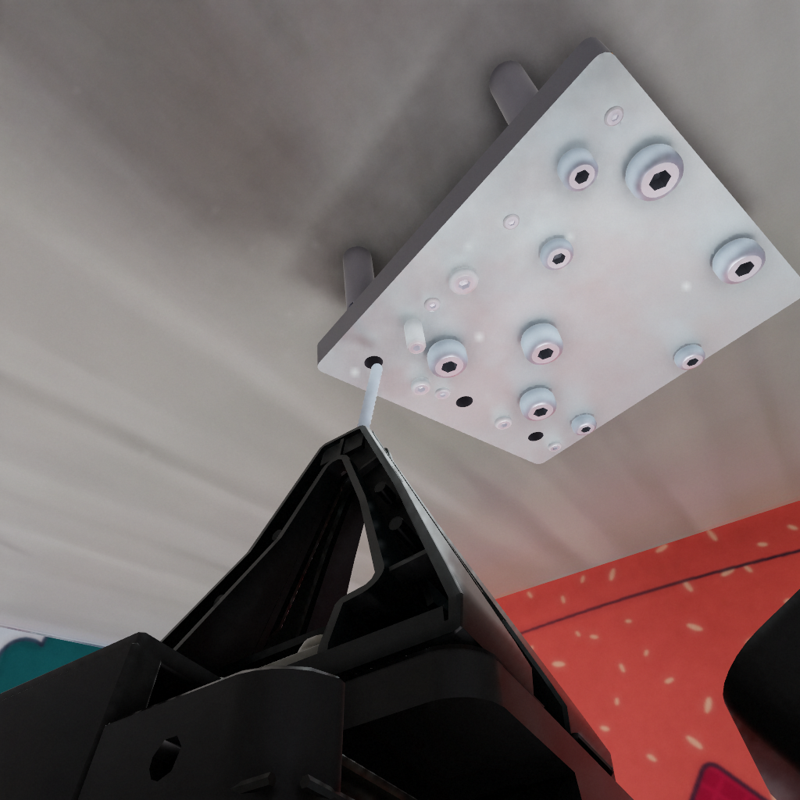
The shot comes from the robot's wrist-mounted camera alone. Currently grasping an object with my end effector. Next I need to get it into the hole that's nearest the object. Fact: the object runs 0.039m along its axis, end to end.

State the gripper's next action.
Swing the object's rear end 12.7° right and 9.0° to the far side, pivoting on its leading end. Move the object 1 mm left and 6 mm to the far side. Then slide it straight in.

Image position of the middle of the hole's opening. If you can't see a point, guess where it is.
[373, 362]

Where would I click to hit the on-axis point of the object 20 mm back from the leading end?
[366, 412]

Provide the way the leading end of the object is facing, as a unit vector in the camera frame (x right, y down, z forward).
[0.12, -0.67, 0.74]

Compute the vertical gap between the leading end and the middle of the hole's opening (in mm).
8 mm

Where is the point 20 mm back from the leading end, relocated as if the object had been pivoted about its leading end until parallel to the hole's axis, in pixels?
[383, 419]

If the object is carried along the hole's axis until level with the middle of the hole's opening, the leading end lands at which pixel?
[375, 347]
